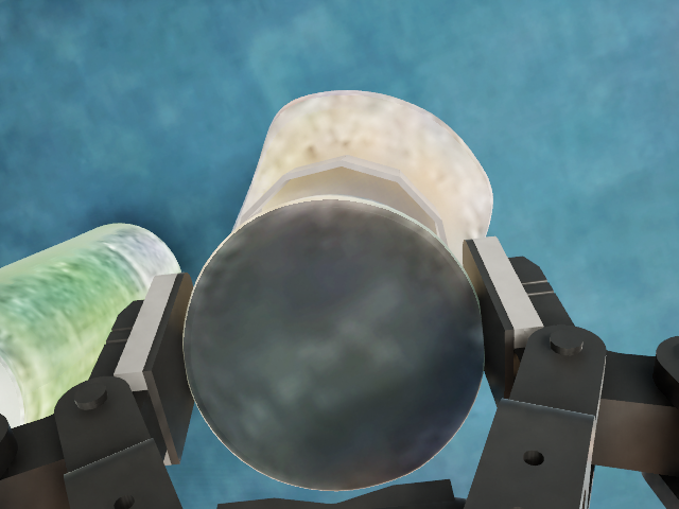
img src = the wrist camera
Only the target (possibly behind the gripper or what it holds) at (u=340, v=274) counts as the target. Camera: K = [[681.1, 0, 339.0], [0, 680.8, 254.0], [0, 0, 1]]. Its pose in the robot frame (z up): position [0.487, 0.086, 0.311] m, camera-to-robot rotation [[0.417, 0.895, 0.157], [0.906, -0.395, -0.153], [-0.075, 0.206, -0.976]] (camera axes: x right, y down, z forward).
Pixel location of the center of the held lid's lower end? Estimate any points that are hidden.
[334, 322]
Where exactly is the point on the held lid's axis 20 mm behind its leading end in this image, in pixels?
[333, 343]
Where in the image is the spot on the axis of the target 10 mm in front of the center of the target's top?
[336, 285]
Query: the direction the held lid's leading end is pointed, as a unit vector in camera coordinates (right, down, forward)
[0.00, -0.11, 0.99]
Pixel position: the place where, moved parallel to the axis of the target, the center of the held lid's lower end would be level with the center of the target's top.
[336, 314]
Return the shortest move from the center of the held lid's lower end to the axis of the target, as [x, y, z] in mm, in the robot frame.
[-8.8, 4.9, 0.0]
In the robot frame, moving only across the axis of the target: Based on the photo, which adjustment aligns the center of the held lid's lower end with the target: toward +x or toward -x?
-x
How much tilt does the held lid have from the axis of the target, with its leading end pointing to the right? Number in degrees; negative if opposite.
-3
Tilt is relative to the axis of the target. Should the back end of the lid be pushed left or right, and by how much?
Left, 3°
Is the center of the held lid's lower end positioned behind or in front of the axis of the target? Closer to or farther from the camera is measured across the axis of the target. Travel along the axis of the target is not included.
Behind
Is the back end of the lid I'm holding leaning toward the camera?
Yes.
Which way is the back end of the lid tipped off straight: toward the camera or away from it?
The back end is tipped toward the camera.
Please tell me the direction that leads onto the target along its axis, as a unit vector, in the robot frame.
[0.00, 0.00, -1.00]
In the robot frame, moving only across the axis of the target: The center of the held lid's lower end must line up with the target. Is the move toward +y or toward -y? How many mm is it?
+y, 4.9 mm
